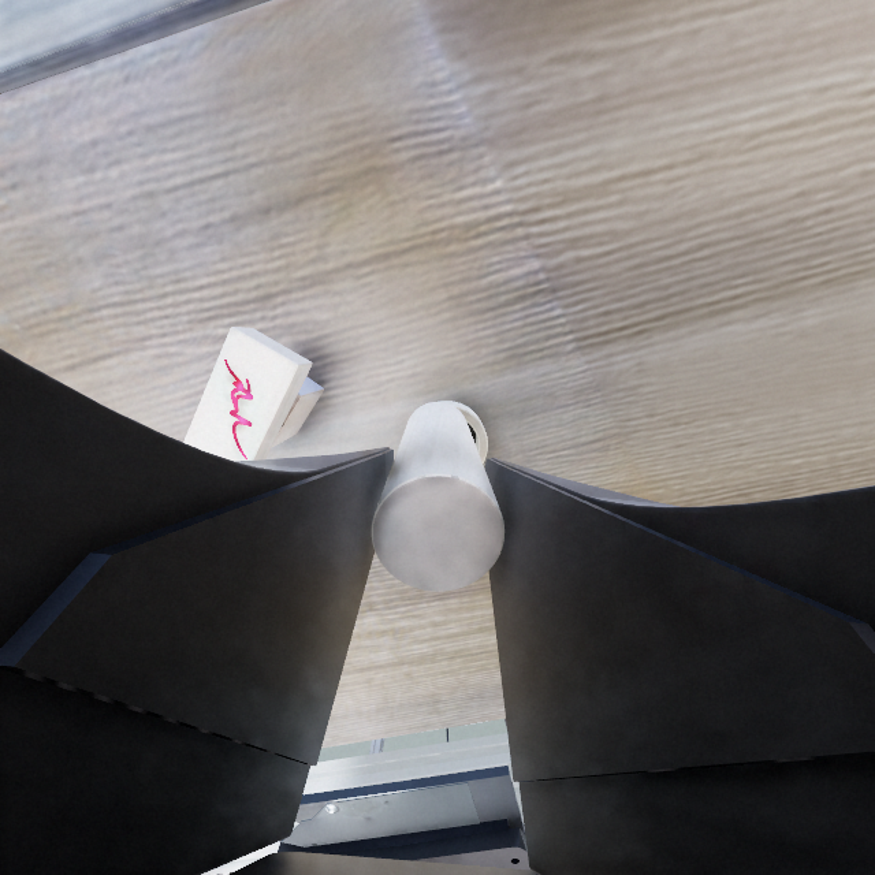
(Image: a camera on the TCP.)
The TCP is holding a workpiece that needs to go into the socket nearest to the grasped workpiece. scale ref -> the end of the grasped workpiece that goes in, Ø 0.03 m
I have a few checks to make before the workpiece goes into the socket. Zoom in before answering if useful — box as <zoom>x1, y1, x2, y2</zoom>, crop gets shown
<zoom>330, 310, 590, 570</zoom>
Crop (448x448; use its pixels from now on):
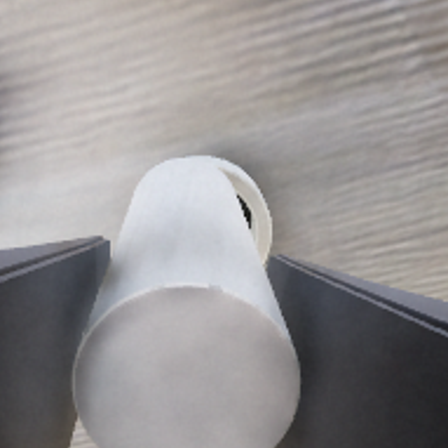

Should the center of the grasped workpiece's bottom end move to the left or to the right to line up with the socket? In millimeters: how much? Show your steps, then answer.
Leading end at [185, 210], socket at [199, 235]
Gap along the axis ≈ 4.3 mm
Pushed straight in, it lands at [185, 207]
Its miss has a component of 15.2 px to the left
Scale that way ≈ 3.45 px/mm
Offset = 15.2 / 3.45 = 4.4 mm
Answer: right, 4.4 mm

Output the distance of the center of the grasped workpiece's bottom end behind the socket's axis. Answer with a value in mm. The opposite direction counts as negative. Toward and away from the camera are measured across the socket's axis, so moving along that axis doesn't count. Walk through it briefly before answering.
Leading end at [185, 210], socket at [199, 235]
Gap along the axis ≈ 4.3 mm
Pushed straight in, it lands at [185, 207]
Its miss has a component of 28.1 px toward the viewer
Scale that way ≈ 3.34 px/mm
Offset = 28.1 / 3.34 = 8.4 mm
Answer: -8.4

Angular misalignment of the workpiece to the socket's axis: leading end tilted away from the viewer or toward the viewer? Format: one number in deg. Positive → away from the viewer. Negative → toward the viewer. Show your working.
If it were straight, the workpiece would be seen about 14° from end-on
It's seen about 15° from end-on
Its rear end leans 15 - 14 = 1° away from the viewer, so its leading end points toward the viewer
Answer: -1

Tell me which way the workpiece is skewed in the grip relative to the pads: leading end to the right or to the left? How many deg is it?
0°

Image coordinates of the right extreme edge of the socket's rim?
[257, 236]

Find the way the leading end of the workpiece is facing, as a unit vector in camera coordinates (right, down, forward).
[0.00, -0.27, 0.96]

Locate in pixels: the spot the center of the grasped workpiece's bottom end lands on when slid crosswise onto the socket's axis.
[199, 239]
